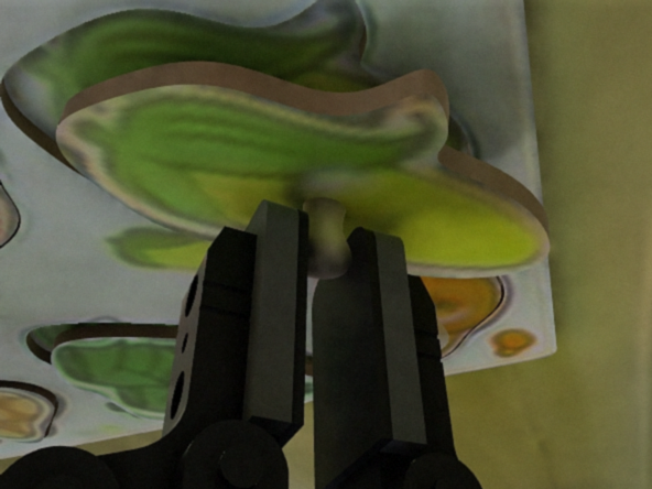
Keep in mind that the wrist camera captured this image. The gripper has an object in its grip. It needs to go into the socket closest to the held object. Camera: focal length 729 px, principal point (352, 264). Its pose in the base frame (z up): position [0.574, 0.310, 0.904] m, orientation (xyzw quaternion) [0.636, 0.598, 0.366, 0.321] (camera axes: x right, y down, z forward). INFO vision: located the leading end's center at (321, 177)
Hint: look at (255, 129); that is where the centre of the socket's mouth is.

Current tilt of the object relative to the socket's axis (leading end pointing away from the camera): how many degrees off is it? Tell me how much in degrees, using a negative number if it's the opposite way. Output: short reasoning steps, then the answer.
Leading end at (321, 177)
10 mm back along its center line: (314, 230)
If it were straight, that would be at (325, 227)
The difference has a component of 3.6 px away from the camera
At about 3.63 px/mm, that's 3.6 / 3.63 = 1.0 mm
Its rear end leans asin(1.0 / 10) = 6° that way, so its leading end points toward the camera
So: -6
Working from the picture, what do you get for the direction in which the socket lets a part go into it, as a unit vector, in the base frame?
[0.00, 0.00, -1.00]
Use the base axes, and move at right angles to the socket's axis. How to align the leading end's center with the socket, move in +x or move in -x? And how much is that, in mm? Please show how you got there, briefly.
Move right ≈ -10.8 mm, along [0.06, 1.00, 0.00]
Move away from the camera ≈ 2.7 mm, along [1.00, -0.06, 0.00]
x: -10.8 × 0.06 + 2.7 × 1.0 = 2.1 mm
So: +x, 2.1 mm
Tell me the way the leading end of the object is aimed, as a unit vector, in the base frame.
[-0.09, 0.17, -0.98]
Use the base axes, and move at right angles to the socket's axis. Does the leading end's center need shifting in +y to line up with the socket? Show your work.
Move right ≈ -10.8 mm, along [0.06, 1.00, 0.00]
Move away from the camera ≈ 2.7 mm, along [1.00, -0.06, 0.00]
y: -10.8 × 1.0 + 2.7 × -0.06 = -11.0 mm
So: No
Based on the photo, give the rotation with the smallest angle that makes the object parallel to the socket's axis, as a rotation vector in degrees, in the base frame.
[-10, -5, 0]
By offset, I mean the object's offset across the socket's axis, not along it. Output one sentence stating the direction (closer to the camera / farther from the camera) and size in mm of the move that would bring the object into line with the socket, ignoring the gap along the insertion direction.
Move it 2.7 mm farther from the camera.
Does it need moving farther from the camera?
Yes.
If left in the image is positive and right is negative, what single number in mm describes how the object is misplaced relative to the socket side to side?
-10.8 mm
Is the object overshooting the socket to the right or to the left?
right
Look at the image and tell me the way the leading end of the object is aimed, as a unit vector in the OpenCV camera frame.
[0.09, -0.89, 0.44]
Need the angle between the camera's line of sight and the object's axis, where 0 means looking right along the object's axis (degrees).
57 degrees
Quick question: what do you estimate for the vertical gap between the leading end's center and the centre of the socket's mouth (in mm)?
13.5 mm
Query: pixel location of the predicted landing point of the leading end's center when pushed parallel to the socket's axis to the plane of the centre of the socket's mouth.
(316, 116)
